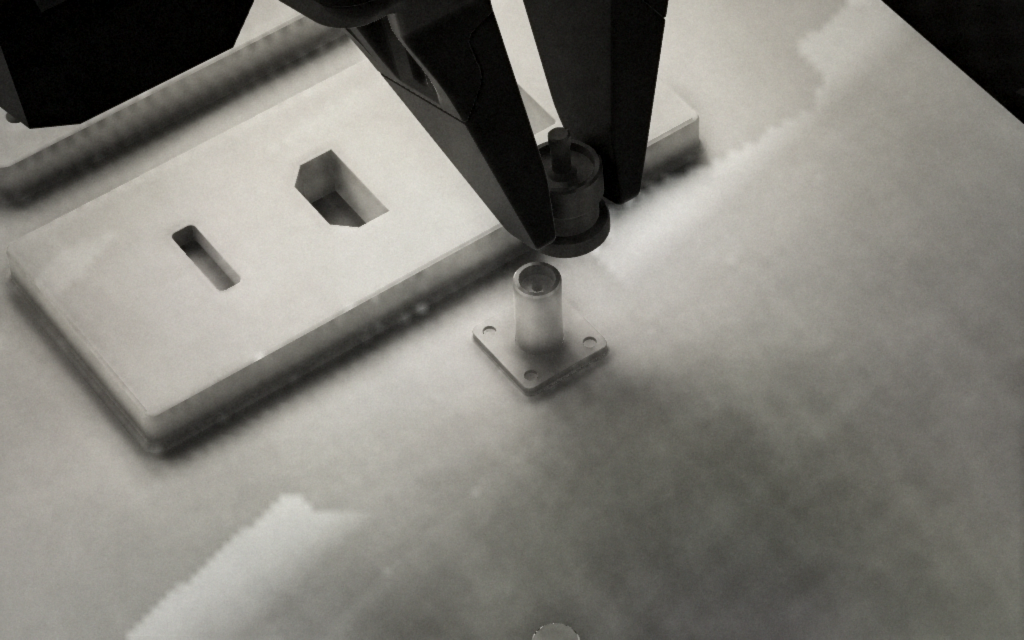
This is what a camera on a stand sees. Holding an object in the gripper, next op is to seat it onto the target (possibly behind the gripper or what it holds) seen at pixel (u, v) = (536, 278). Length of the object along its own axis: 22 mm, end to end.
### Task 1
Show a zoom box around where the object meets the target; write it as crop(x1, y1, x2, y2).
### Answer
crop(420, 110, 660, 350)
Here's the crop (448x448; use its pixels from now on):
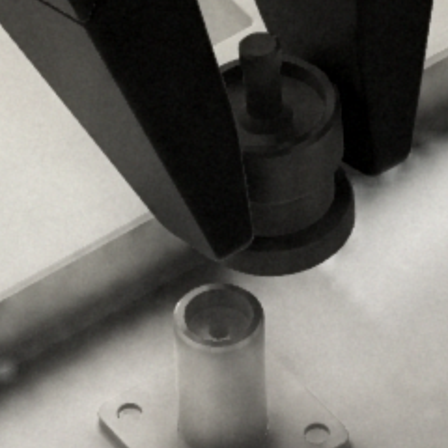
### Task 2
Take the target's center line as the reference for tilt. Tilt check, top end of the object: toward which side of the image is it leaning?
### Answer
Left
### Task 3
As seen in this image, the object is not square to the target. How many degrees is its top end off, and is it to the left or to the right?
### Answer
2 degrees, to the left
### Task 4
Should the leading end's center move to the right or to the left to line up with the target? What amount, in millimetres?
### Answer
5 mm left
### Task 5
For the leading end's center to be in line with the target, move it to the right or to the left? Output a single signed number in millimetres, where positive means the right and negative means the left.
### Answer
-5
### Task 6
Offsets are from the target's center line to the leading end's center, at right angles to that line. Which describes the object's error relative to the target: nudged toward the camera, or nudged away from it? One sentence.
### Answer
It's nudged away from the camera.
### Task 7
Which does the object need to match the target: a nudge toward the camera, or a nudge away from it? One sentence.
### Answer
It needs a nudge toward the camera.
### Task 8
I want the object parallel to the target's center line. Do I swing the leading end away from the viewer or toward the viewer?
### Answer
Away
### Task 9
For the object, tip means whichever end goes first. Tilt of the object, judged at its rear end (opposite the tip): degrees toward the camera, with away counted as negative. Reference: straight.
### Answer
-3°
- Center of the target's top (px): [218, 314]
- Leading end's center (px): [274, 222]
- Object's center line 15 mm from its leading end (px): [264, 103]
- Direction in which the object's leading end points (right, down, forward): [0.07, 0.69, 0.72]
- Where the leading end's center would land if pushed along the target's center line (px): [275, 241]
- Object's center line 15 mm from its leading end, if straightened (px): [271, 109]
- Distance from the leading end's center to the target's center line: 10 mm
